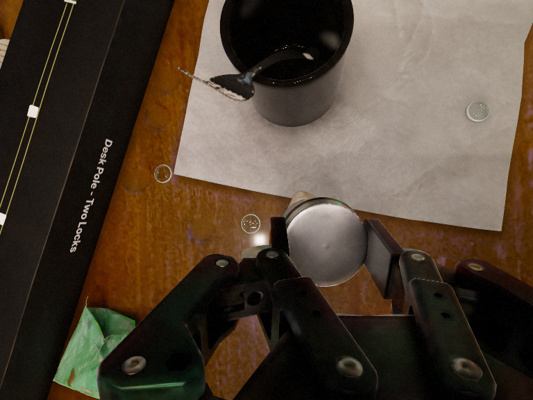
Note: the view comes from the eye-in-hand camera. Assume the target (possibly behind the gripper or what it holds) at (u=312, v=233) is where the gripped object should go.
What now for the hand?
Swing the gripped object's tail end 8 degrees to the left and 13 degrees toward the top of the picture, pivoting on its leading end. Move the gripped object 4.0 mm to the left and 2.2 mm toward the top of the picture. Then slide it straight on.

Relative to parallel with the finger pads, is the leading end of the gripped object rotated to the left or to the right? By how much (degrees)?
0 degrees

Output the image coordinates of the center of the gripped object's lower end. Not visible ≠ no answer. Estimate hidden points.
[321, 238]

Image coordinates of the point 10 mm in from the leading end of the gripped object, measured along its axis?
[324, 244]

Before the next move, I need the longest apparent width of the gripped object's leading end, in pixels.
85 px

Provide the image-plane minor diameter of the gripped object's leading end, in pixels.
81 px

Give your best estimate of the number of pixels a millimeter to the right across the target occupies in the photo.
1.8

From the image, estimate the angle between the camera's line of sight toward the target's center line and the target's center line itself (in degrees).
2 degrees

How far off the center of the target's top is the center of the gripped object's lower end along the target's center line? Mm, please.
Can't tell exactly when looking along the axis: roughly 14 to 35 mm. A look from the side would settle it.

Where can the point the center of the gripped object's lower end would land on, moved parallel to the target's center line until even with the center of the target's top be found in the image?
[320, 237]

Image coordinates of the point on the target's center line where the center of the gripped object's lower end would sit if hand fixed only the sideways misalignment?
[313, 234]

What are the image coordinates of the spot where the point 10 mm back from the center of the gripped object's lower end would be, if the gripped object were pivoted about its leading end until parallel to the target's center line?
[322, 239]

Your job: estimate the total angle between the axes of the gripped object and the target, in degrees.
16 degrees
